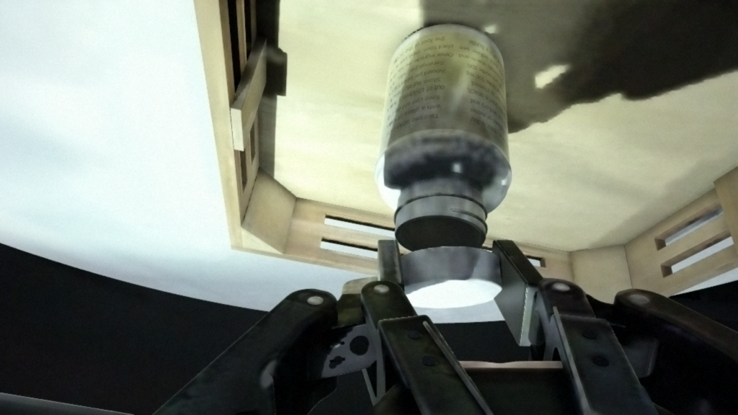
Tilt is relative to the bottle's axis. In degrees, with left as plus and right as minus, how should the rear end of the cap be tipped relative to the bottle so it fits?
+6°

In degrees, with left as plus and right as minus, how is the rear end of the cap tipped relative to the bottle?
-6°

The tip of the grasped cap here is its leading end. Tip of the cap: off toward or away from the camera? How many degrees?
Toward, 6°

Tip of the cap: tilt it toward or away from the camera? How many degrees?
Away, 6°

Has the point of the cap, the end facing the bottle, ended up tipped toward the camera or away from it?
Toward the camera

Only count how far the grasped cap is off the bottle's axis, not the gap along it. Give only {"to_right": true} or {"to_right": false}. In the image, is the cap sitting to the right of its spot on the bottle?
{"to_right": true}
